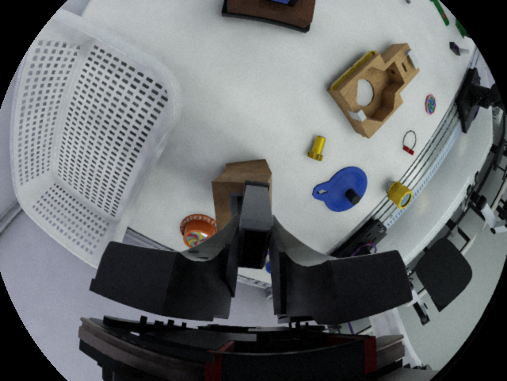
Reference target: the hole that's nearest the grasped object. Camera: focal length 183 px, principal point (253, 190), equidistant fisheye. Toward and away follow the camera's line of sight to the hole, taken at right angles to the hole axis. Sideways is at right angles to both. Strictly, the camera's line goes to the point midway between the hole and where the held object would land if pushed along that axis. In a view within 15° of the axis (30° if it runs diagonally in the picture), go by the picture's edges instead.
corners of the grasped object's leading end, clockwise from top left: (245, 179), (269, 182), (263, 218), (241, 215)

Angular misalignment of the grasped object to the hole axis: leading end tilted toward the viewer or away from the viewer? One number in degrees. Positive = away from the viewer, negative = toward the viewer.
6

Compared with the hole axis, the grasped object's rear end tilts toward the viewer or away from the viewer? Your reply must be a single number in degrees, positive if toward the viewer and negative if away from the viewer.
6
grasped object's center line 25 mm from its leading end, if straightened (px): (249, 209)
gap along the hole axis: 7.9 mm
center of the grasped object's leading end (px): (254, 199)

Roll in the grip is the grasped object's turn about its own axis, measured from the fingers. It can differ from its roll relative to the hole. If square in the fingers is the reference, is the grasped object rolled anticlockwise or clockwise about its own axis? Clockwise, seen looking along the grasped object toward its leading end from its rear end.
clockwise
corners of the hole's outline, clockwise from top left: (231, 195), (256, 197), (257, 232), (233, 230)
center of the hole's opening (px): (244, 214)
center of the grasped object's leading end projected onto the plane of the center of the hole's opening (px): (256, 197)

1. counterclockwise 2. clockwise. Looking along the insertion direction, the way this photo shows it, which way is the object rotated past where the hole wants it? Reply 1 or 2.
2

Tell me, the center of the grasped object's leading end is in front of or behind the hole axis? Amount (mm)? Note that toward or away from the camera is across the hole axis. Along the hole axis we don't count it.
in front, 27.1 mm

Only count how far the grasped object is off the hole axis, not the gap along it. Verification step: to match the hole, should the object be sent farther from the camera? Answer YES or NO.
YES

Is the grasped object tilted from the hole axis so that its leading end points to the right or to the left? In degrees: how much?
left, 10°

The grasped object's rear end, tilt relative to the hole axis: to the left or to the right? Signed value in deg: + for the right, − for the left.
10
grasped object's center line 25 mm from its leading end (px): (254, 209)
